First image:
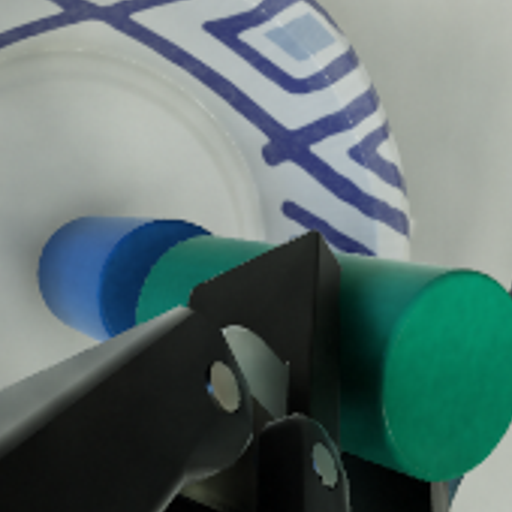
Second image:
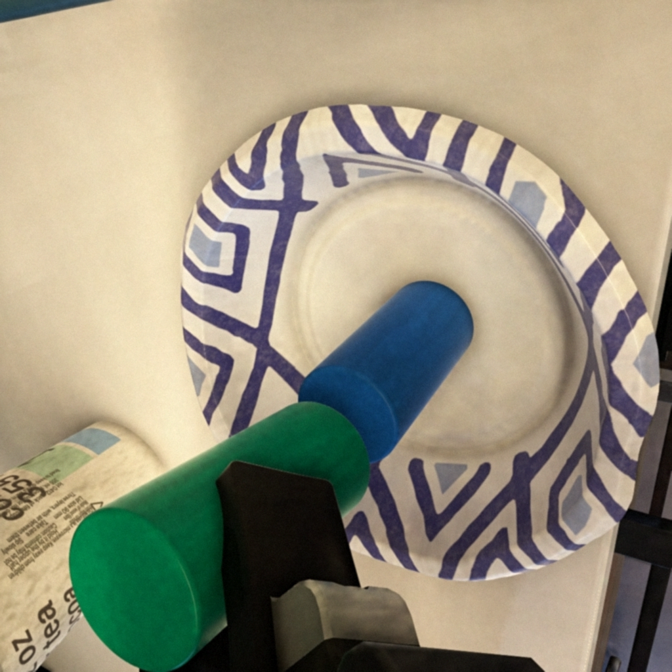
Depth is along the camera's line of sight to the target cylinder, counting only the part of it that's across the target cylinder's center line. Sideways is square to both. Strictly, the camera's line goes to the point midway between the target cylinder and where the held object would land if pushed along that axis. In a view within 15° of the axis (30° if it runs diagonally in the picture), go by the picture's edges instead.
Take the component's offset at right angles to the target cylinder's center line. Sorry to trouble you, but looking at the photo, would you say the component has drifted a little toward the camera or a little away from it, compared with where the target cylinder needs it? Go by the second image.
toward
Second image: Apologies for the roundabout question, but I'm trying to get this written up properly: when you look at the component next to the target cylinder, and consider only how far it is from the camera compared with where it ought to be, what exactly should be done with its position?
Move it farther from the camera
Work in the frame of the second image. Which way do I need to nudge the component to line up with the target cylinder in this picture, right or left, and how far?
Left, 1.7 mm
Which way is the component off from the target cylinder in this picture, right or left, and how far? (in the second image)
Right, 1.7 mm
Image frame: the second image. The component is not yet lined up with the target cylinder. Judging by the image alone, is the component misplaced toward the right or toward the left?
Toward the right
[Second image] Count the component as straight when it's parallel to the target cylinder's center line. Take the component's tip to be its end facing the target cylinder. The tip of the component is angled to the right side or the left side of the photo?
It is angled to the right side.
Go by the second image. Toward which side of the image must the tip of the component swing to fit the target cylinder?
Left
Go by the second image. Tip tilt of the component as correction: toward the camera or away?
As correction, the tip should be tilted 10.7° toward the camera.
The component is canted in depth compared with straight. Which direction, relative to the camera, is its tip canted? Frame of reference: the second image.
Away from the camera
